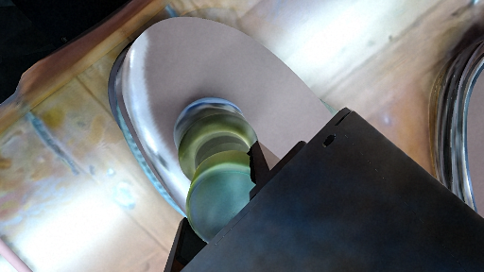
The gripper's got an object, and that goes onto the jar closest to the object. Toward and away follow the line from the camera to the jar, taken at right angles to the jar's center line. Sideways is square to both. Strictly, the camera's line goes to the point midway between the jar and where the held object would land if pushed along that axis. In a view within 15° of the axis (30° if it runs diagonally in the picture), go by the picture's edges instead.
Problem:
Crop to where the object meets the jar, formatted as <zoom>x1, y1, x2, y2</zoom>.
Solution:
<zoom>180, 100, 330, 250</zoom>
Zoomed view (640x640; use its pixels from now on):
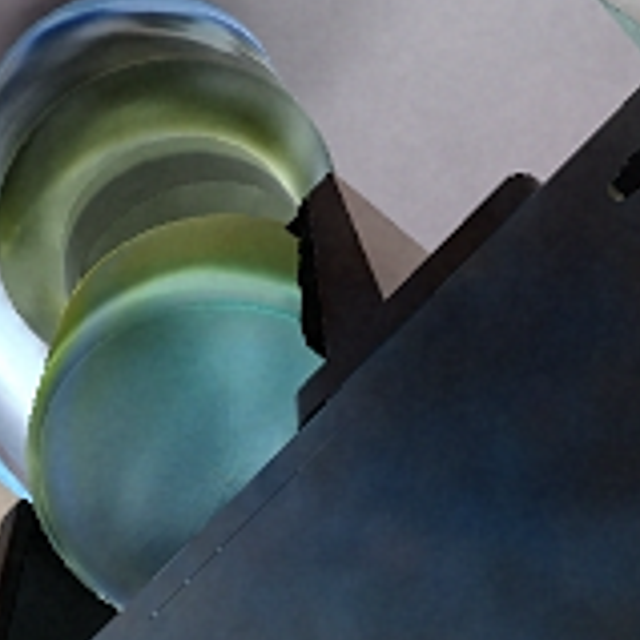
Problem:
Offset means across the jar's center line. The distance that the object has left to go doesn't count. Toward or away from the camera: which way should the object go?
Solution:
Away from the camera
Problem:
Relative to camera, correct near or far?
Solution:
Far
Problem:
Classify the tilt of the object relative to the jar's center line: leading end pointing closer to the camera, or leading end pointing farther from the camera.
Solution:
farther
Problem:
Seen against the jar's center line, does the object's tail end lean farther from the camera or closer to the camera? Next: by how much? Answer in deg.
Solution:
8° closer
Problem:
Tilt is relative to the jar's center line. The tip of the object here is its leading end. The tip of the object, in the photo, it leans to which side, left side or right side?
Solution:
right
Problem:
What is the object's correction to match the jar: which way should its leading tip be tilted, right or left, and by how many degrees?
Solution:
Left, 12 degrees
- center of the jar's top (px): (204, 305)
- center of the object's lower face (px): (237, 390)
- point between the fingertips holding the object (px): (242, 418)
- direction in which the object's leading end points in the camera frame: [0.02, -0.28, 0.96]
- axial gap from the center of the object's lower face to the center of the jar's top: 29.6 mm
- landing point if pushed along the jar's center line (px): (195, 294)
